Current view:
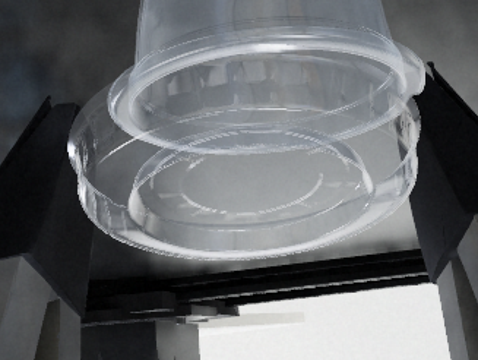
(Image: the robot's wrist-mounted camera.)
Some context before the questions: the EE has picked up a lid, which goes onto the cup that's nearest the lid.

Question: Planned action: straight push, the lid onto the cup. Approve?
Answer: No. Swing the lid's rear end 13° away from the viewer, pivoting on its leading end. Shift the lid 3.4 mm to the right. Then push it straight on.
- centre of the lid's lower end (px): (248, 153)
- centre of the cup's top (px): (269, 110)
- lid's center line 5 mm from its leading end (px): (251, 186)
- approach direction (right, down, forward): [-0.10, -0.94, 0.32]
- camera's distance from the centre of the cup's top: 9.0 cm
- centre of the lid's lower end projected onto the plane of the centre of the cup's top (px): (245, 113)
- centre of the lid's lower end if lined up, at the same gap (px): (273, 150)
